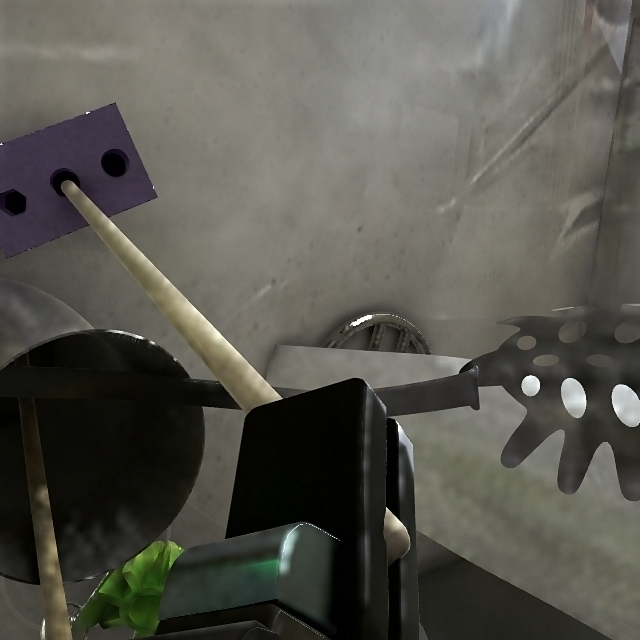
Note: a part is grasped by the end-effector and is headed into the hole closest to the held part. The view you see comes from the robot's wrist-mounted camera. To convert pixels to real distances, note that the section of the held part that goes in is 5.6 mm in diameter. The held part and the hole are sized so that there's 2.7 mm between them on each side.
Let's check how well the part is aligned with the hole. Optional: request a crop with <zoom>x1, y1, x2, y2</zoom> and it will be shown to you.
<zoom>10, 130, 110, 230</zoom>
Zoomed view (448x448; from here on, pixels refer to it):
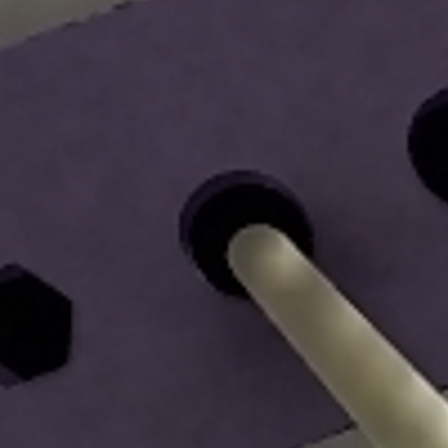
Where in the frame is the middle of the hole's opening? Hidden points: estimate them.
(246, 234)
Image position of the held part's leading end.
(257, 252)
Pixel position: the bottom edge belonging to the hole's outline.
(250, 298)
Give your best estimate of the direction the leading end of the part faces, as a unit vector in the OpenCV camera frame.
[-0.49, -0.37, 0.79]
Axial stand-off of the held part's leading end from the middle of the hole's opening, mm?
Hard to tell from nearly end-on: roughly 0 to 6 mm. A look from the side would settle it.
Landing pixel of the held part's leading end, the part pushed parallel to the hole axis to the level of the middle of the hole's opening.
(257, 252)
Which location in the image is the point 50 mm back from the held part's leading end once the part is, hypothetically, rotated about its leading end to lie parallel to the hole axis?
(245, 233)
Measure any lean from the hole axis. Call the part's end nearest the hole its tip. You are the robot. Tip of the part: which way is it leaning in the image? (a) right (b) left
b
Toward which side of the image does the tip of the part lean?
Left
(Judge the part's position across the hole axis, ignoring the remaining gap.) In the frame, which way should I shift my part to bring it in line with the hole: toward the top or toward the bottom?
top
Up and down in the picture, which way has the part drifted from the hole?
Down
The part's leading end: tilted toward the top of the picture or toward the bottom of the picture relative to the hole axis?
Up
